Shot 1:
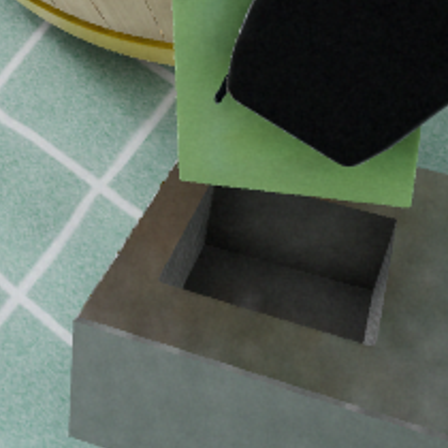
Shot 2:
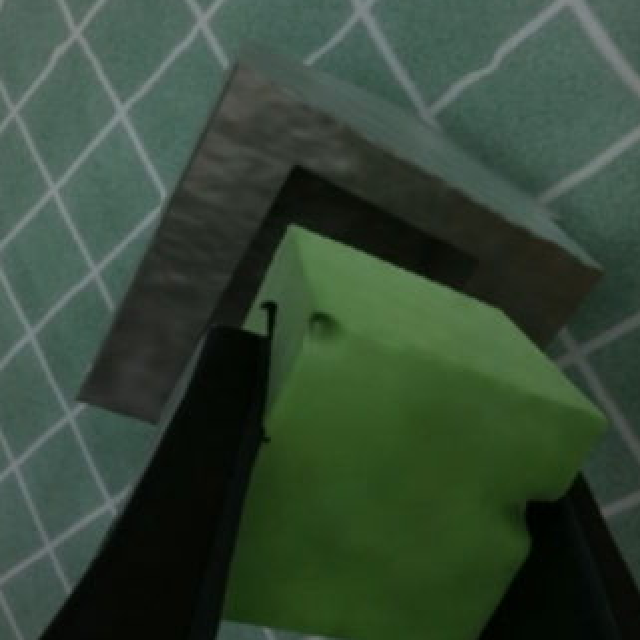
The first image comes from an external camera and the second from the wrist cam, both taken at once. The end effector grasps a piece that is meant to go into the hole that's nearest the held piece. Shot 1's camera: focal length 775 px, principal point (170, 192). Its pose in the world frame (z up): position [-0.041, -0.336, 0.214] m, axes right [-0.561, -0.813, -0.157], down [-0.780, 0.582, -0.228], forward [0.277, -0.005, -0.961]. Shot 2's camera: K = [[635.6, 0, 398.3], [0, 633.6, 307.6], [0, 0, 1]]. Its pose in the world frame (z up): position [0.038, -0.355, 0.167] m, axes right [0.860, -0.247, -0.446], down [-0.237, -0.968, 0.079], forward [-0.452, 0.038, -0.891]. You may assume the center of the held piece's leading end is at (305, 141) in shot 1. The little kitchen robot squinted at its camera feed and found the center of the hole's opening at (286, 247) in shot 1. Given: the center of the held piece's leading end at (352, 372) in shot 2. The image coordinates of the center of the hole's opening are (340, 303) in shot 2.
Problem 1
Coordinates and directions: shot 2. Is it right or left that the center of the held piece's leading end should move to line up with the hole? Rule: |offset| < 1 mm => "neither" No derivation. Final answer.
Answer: neither
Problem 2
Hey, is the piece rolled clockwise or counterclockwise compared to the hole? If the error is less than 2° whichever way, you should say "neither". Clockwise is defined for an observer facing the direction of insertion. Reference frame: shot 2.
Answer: counterclockwise
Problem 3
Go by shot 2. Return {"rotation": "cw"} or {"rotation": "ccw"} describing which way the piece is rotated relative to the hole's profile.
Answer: {"rotation": "ccw"}
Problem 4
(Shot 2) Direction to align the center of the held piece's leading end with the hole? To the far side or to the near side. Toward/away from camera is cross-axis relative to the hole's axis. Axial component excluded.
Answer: far side
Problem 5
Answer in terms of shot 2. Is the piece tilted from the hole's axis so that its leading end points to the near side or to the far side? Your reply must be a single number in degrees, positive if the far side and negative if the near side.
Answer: 7
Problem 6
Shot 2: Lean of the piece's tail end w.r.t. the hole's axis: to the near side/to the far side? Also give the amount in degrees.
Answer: near side, 7°
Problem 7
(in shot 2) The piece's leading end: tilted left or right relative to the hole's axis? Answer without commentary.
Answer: left
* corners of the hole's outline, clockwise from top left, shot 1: (216, 171), (396, 219), (377, 348), (156, 281)
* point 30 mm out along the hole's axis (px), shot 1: (320, 104)
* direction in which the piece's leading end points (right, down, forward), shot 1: [0.04, 0.84, 0.54]
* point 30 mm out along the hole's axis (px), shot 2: (363, 409)
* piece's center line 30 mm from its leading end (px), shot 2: (404, 507)
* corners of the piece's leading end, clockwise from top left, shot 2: (288, 220), (504, 309), (402, 494), (191, 439)
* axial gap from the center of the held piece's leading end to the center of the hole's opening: 23.6 mm
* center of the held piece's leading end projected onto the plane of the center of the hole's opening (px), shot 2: (336, 295)
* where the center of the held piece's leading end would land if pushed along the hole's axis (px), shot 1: (279, 250)
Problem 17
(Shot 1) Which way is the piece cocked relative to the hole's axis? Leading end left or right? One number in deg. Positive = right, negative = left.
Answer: 9
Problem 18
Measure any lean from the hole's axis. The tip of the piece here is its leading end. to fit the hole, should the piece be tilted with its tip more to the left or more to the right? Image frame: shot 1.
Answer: left
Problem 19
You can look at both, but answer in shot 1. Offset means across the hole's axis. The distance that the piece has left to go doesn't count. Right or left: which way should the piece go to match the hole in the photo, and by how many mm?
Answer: Right, 1.1 mm
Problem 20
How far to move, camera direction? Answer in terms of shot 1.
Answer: 1.4 mm away from the camera.
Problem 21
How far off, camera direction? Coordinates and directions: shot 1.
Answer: 1.4 mm too close to the camera.
